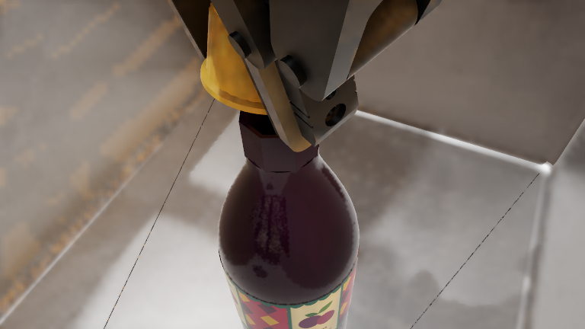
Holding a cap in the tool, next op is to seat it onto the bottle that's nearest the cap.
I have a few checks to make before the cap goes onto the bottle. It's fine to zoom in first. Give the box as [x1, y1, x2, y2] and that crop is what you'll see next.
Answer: [170, 0, 370, 200]
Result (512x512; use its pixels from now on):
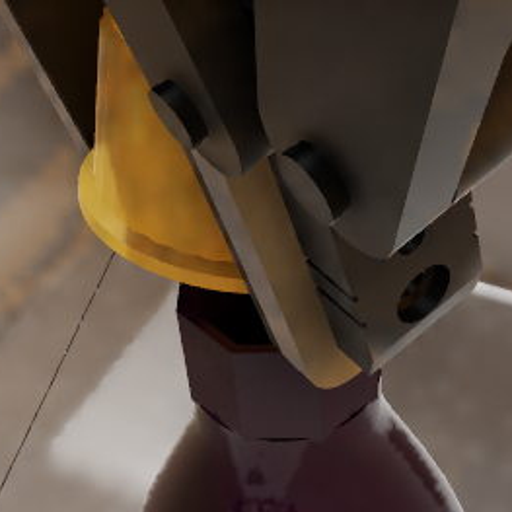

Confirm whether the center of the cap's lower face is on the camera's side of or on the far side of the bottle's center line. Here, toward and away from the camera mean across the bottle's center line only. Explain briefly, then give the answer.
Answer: Bottom at (231, 204), bottle at (278, 280)
Gap along the axis ≈ 15.5 mm
Pushed straight on, it lands at (243, 306)
Its miss has a component of 22.3 px towards the camera
Scale that way ≈ 5.7 px/mm
Offset = 22.3 / 5.7 = 3.9 mm
Answer: Camera's side

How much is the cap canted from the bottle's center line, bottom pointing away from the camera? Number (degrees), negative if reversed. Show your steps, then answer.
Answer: If it were straight, the cap would be seen about 51° from end-on
It's seen about 59° from end-on
Its rear end leans 59 - 51 = 8° away from the camera, so its bottom points towards the camera
Answer: -8

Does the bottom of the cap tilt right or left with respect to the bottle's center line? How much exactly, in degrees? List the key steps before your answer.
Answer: Bottom at (231, 204)
10 mm back along its center line: (243, 120)
If it were straight, that would be at (223, 127)
The difference has a component of 20.2 px right
At about 9.69 px/mm, that's 20.2 / 9.69 = 2.1 mm
Its rear end leans asin(2.1 / 10) = 12° that way, so its bottom points left
Answer: Left, 12 degrees
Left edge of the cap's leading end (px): (78, 189)
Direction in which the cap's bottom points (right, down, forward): [-0.16, 0.74, 0.66]
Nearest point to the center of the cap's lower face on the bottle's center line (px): (270, 178)
